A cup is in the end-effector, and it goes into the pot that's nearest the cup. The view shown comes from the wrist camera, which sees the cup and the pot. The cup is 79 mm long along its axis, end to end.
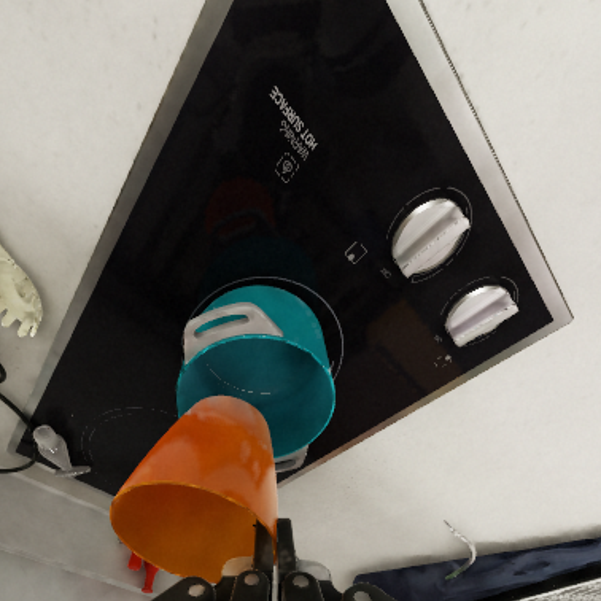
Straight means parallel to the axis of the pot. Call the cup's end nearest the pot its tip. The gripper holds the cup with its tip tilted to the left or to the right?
The tip is tilted to the right.
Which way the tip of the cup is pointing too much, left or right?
It points too much to the right.
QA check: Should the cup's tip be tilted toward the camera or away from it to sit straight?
The tip should be tilted 5° toward the camera.
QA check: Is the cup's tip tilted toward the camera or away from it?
The tip is tilted 5° away from the camera.
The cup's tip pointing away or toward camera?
away
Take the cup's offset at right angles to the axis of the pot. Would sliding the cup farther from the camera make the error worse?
No
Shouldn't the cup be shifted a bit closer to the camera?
No
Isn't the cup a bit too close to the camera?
Yes
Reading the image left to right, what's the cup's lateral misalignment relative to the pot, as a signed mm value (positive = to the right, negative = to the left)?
-16 mm
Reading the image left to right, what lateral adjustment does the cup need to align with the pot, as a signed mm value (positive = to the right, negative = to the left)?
+16 mm
